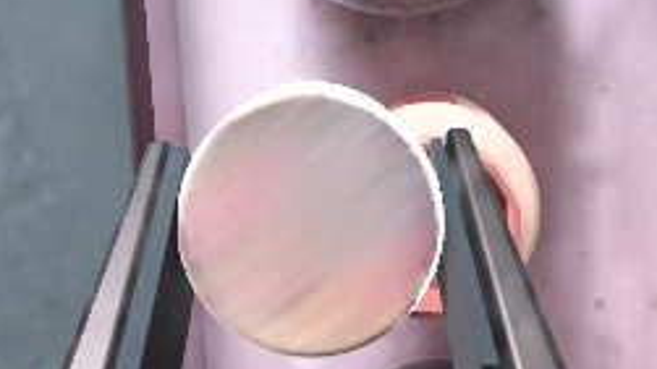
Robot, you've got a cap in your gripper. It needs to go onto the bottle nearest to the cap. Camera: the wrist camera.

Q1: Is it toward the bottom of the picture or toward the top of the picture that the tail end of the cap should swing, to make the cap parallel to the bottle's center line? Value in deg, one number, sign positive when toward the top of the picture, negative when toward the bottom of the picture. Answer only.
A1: 1
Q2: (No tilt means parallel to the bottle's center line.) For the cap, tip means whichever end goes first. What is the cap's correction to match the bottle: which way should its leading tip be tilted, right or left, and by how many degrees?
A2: Right, 9 degrees
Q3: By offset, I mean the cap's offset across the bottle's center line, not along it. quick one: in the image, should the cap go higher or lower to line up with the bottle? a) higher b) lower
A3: b
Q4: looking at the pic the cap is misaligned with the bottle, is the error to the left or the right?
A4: to the left
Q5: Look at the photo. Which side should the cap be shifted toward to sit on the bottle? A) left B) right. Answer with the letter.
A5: B
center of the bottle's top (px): [433, 230]
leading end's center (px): [312, 197]
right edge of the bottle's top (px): [524, 233]
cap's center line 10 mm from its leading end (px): [311, 209]
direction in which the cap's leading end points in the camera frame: [0.00, 0.05, 1.00]
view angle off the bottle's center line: 12°
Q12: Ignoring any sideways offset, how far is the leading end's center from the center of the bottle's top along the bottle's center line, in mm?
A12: Unclear when looking along the axis: probably 13 to 29 mm. A look from the side would help.
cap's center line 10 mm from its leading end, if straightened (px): [301, 208]
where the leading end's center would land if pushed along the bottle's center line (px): [329, 179]
